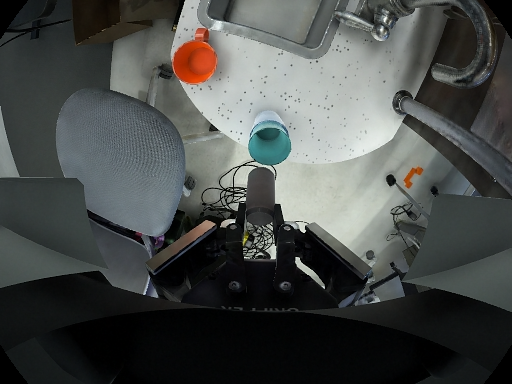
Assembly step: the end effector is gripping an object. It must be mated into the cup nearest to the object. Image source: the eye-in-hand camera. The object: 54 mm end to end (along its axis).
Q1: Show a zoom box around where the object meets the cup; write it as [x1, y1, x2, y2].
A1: [180, 100, 320, 240]
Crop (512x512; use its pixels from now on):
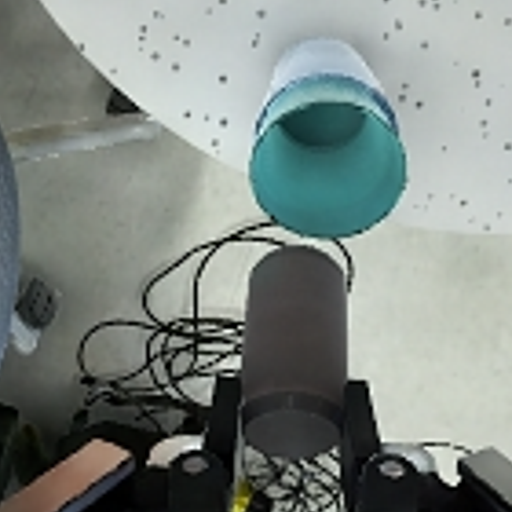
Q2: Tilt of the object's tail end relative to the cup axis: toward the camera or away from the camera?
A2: Away
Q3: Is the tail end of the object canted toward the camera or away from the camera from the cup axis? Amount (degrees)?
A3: Away, 13 degrees
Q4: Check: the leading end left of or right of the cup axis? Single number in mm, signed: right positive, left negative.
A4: -10
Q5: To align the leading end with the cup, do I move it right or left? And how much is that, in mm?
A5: Right, 10 mm
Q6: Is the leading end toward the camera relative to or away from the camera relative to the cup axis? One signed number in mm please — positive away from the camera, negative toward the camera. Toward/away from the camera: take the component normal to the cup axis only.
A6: 18
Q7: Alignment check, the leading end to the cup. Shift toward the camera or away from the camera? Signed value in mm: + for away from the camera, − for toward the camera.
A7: -18
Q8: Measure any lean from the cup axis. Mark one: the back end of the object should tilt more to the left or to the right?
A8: right
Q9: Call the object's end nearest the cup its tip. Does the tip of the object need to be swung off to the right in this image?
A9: No.
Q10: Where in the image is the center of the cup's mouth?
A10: (328, 173)
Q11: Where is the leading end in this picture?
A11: (298, 274)
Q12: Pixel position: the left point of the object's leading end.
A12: (254, 274)
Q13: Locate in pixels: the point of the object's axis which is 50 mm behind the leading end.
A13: (292, 423)
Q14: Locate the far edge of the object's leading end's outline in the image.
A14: (300, 303)
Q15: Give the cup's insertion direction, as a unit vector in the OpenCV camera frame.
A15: [0.02, -0.62, 0.79]
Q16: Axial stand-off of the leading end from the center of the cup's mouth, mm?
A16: Can't tell exactly at this size: probably 18 to 42 mm. A closer look would settle it.
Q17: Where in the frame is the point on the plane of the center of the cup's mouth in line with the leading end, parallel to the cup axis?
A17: (297, 227)
